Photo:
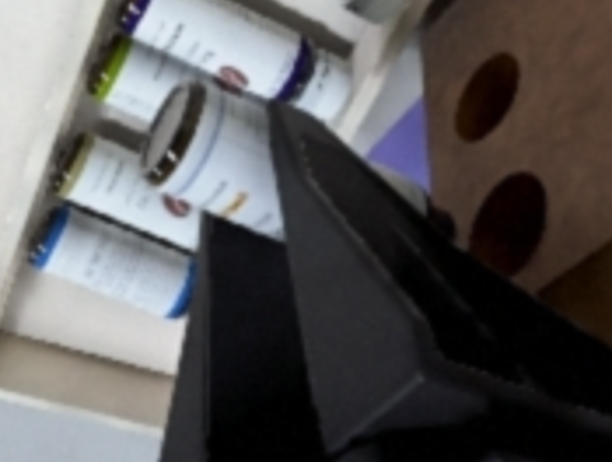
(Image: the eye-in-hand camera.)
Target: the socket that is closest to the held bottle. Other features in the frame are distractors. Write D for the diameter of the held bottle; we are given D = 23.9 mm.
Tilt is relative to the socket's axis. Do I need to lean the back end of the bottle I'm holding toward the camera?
No.
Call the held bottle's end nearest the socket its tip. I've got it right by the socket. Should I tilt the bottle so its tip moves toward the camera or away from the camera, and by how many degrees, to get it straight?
Tip toward the camera, 4.6°
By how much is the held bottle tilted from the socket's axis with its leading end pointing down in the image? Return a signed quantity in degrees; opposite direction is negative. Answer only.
-0.7
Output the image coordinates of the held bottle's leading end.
(431, 246)
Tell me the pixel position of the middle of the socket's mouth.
(506, 226)
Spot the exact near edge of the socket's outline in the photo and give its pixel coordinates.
(540, 240)
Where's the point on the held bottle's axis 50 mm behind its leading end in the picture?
(247, 164)
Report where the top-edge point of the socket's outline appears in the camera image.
(528, 172)
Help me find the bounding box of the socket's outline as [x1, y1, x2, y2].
[468, 171, 547, 284]
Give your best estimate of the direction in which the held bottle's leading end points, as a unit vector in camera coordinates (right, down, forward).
[0.83, 0.43, 0.34]
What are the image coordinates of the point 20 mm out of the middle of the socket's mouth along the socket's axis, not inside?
(437, 192)
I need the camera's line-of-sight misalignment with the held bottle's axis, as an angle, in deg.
55.5°
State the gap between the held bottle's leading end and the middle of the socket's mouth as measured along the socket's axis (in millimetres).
14 mm
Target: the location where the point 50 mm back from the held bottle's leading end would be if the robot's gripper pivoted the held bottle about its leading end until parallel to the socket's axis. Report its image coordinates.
(243, 158)
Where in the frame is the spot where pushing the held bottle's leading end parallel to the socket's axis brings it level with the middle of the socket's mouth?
(480, 268)
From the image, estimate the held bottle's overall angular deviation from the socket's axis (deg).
4.7°
